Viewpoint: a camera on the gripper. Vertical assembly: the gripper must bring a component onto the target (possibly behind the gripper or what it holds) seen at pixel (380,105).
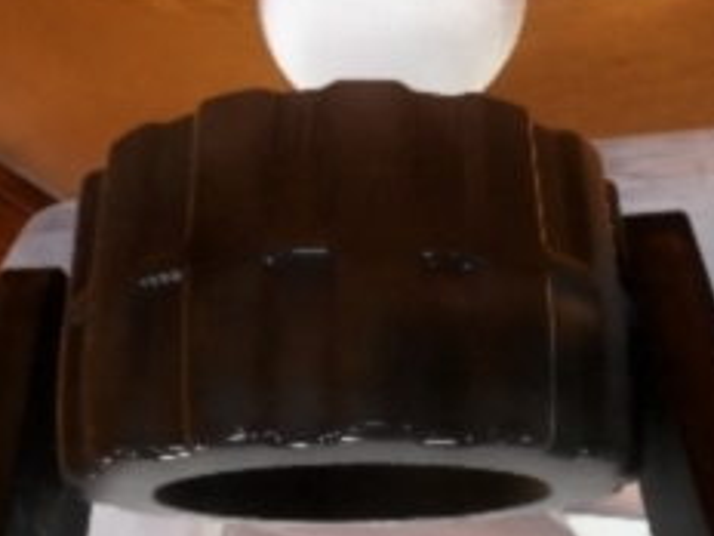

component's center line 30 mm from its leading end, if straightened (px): x=320, y=480

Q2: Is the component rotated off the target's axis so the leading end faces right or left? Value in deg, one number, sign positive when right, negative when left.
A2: -6

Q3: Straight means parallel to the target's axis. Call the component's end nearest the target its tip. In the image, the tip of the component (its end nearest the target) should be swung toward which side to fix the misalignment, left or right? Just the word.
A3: right

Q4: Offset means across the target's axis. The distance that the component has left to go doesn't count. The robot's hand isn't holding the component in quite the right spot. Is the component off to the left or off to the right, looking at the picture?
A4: It's off to the left.

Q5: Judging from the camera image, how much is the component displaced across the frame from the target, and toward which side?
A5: 2.7 mm toward the left
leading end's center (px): x=347, y=218
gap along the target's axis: 17.8 mm

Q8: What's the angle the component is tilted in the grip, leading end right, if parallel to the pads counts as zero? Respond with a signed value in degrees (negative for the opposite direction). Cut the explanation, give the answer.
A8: 3
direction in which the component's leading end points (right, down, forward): [-0.01, -0.90, 0.44]

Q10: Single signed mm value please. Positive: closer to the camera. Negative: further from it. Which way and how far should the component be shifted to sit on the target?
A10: -2.6

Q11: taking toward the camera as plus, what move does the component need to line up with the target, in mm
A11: -2.6 mm
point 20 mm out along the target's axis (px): x=367, y=246
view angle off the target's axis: 58°
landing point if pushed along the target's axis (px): x=360, y=92
